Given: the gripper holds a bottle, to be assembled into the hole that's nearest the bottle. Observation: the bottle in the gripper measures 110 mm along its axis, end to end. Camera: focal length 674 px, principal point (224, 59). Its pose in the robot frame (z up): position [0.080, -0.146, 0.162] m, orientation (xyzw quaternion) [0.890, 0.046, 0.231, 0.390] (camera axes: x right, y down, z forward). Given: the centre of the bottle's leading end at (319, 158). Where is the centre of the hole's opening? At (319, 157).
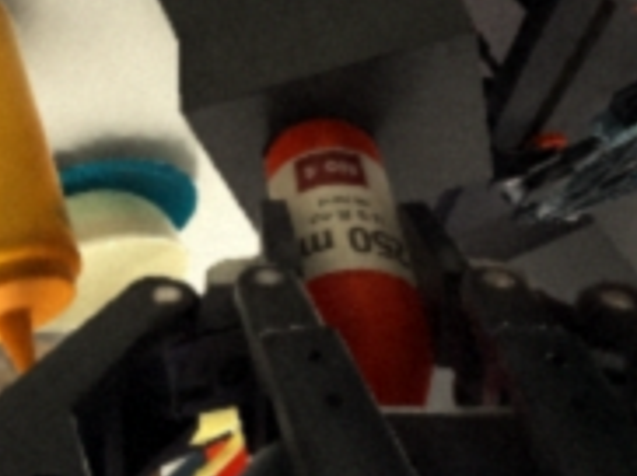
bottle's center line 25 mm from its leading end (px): (332, 222)
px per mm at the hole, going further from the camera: 2.0
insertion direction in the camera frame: [-0.06, -0.71, 0.70]
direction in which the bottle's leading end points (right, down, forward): [-0.02, -0.55, 0.84]
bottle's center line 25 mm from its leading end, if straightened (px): (334, 234)
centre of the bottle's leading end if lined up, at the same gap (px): (321, 169)
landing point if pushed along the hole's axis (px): (317, 146)
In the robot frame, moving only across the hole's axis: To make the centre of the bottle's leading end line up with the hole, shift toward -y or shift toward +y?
-y
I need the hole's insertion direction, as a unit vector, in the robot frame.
[0.33, 0.00, -0.94]
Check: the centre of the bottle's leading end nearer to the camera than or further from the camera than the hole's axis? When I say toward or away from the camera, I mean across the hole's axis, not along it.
nearer
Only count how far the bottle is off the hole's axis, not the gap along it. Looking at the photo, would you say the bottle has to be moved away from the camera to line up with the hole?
Yes
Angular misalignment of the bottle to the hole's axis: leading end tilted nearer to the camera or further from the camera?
further
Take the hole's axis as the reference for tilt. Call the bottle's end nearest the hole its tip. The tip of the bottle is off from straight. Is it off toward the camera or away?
away
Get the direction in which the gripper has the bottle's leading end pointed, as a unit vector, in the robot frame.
[0.41, -0.19, -0.89]
